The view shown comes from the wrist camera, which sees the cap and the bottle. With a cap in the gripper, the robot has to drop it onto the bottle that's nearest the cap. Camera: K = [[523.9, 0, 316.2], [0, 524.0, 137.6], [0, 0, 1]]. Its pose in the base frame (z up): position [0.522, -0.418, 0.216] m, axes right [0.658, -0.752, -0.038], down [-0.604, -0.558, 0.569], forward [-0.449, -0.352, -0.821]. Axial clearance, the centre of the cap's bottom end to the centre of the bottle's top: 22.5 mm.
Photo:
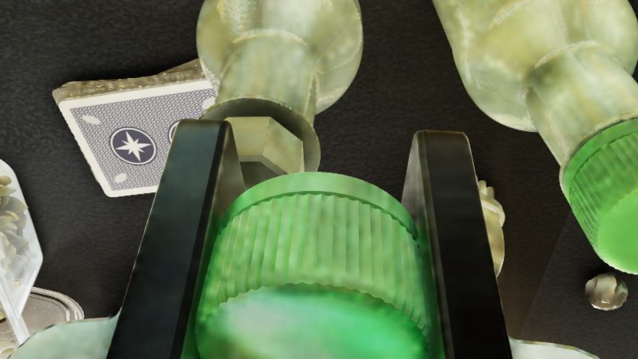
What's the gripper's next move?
Swing the cap's back end 2° closer to the camera, pivoting on its leading end. Move the cap 12.0 mm left and 13.9 mm farther from the camera. Then guide it straight on.

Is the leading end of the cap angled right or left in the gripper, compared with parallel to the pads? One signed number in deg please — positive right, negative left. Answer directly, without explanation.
0

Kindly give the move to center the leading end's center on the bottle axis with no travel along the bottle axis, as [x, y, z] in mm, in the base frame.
[-18.1, 2.7, 0.0]

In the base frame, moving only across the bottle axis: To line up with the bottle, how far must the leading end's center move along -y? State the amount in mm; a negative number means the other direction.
-2.7

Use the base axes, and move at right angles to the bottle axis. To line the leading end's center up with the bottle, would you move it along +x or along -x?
-x
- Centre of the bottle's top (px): (245, 199)
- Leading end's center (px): (318, 247)
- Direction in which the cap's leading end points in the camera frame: [0.05, -0.60, 0.80]
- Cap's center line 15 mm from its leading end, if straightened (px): (313, 351)
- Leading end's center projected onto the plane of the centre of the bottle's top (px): (323, 147)
